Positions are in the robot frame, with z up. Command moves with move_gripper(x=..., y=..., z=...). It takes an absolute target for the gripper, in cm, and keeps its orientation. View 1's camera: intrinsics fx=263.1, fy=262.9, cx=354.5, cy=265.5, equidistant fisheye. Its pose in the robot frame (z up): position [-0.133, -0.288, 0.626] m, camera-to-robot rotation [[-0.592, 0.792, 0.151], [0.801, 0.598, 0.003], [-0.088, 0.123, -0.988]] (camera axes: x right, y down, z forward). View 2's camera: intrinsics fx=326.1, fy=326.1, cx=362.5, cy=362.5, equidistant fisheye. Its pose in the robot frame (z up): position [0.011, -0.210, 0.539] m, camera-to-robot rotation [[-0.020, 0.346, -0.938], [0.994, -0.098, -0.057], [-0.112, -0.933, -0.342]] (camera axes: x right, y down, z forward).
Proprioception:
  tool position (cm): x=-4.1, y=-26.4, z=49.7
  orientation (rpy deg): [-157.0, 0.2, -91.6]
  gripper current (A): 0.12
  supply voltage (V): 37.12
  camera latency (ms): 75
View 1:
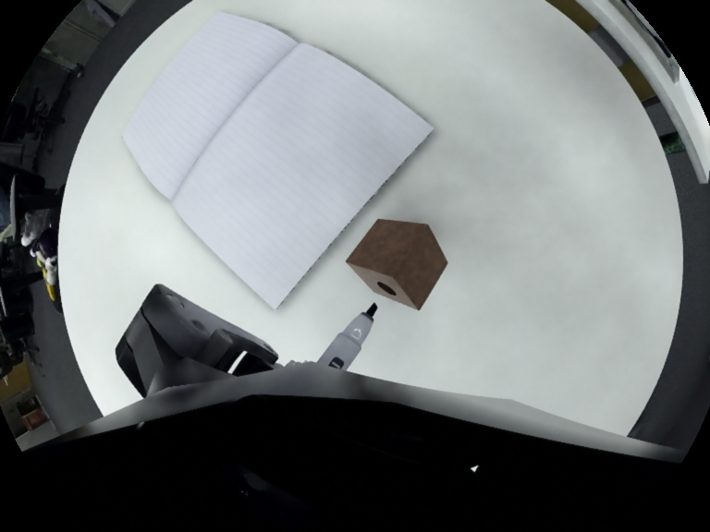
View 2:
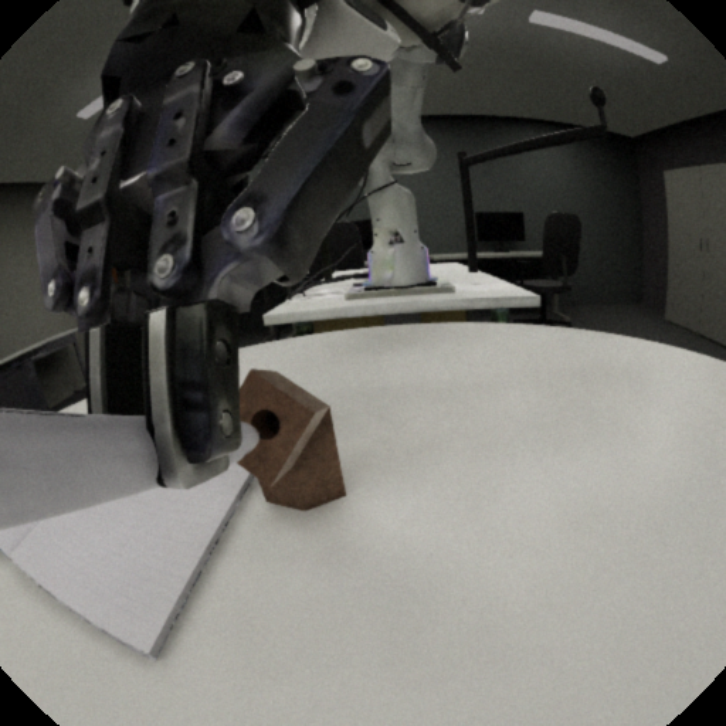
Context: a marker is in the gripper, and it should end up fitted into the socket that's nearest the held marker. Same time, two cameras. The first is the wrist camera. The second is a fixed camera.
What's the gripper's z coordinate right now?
49.7
